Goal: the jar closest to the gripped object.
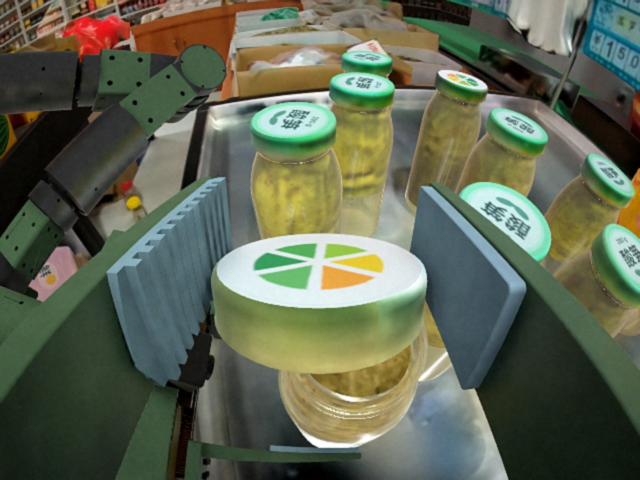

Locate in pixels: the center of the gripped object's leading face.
(319, 307)
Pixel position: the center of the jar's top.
(359, 336)
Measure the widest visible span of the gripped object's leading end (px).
208 px
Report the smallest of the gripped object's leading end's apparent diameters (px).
106 px
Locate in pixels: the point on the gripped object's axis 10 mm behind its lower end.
(318, 271)
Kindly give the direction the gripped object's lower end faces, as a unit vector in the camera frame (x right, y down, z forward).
[0.01, 0.96, 0.28]
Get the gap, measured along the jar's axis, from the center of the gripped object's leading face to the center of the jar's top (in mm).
18.7 mm
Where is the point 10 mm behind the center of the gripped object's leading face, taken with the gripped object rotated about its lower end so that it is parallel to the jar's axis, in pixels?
(319, 286)
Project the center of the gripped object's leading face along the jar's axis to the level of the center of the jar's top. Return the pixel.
(319, 336)
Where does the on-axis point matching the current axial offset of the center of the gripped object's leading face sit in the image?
(367, 307)
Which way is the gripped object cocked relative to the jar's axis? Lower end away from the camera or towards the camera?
towards
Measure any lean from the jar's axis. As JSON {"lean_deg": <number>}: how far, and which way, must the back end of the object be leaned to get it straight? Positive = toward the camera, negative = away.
{"lean_deg": 33}
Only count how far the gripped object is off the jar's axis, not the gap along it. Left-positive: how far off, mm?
12.3 mm
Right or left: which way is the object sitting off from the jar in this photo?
left
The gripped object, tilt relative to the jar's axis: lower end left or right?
right
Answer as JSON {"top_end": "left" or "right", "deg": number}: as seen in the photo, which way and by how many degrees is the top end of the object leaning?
{"top_end": "left", "deg": 5}
